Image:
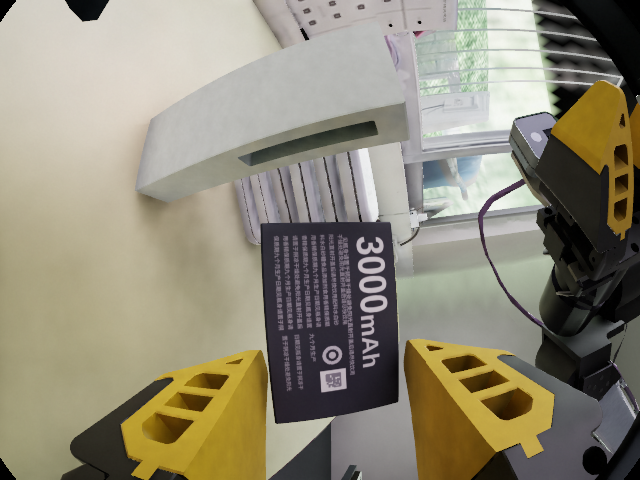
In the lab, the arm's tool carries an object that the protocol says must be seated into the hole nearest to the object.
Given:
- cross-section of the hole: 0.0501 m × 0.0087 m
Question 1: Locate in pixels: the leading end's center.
(327, 223)
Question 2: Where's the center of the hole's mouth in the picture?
(303, 144)
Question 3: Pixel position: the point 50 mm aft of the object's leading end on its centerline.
(336, 362)
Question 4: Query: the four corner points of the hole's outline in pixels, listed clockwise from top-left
(236, 157), (374, 120), (378, 134), (249, 166)
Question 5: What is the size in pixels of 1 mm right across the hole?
2.9
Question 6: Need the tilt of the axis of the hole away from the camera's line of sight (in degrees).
58°
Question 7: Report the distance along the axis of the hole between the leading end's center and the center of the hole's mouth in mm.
24.6 mm
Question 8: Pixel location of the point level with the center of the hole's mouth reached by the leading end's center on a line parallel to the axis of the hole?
(323, 161)
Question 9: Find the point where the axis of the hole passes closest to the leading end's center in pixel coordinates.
(306, 212)
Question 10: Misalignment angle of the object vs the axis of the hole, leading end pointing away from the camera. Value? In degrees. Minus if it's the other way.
-4
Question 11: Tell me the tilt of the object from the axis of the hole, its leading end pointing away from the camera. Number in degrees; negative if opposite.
-4
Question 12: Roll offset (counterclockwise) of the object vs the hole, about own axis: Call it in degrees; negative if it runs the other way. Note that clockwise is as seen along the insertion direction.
-33
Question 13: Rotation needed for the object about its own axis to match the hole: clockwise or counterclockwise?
counterclockwise
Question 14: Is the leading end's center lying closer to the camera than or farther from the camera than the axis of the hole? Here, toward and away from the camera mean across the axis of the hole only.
farther
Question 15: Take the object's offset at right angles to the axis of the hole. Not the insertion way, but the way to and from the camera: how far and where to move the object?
13.6 mm closer to the camera
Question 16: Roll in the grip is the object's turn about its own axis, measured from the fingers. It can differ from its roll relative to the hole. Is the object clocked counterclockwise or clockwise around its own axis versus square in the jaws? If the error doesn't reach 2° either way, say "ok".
clockwise
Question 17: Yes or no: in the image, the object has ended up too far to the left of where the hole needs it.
No
